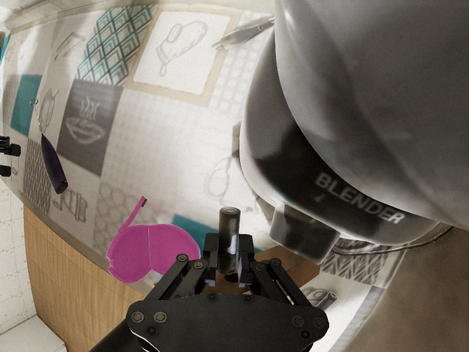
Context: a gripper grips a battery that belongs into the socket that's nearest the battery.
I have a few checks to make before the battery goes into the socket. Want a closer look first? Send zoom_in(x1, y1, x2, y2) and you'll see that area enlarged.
zoom_in(160, 190, 270, 300)
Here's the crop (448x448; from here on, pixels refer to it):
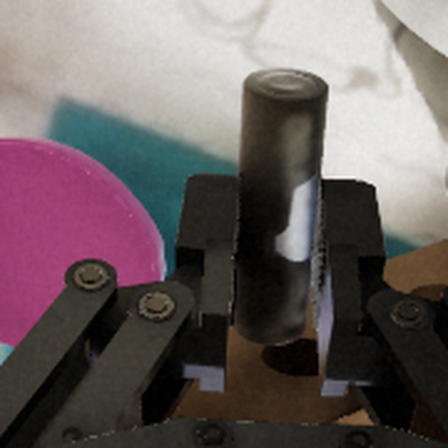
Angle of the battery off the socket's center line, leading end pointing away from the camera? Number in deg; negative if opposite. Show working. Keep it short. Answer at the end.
Leading end at (268, 329)
30 mm back along its center line: (278, 183)
If it were straight, that would be at (277, 171)
The difference has a component of 9.7 px closer to the camera
At about 1.98 px/mm, that's 9.7 / 1.98 = 4.9 mm
Its rear end leans asin(4.9 / 30) = 9° that way, so its leading end points farther from the camera
So: 9
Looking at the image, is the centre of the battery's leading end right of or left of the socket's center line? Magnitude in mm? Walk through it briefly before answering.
Leading end at (268, 329), socket at (301, 356)
Gap along the axis ≈ 6.6 mm
Pushed straight in, it lands at (266, 360)
Its miss has a component of 33.9 px left
Scale that way ≈ 5.57 px/mm
Offset = 33.9 / 5.57 = 6.1 mm
So: Left, 6.1 mm
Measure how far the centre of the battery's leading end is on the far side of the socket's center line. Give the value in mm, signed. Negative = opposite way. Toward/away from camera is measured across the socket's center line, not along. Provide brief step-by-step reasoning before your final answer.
Leading end at (268, 329), socket at (301, 356)
Gap along the axis ≈ 6.6 mm
Pushed straight in, it lands at (266, 360)
Its miss has a component of 6.2 px closer to the camera
Scale that way ≈ 2.71 px/mm
Offset = 6.2 / 2.71 = 2.3 mm
So: -2.3
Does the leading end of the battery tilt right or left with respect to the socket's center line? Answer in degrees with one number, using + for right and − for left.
-1
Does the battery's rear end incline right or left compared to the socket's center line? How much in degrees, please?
Right, 1 degree
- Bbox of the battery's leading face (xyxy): [231, 307, 305, 352]
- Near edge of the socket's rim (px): (300, 376)
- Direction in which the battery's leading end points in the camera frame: [-0.07, 0.97, 0.24]
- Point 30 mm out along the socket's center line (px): (311, 205)
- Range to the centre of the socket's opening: 17.4 cm
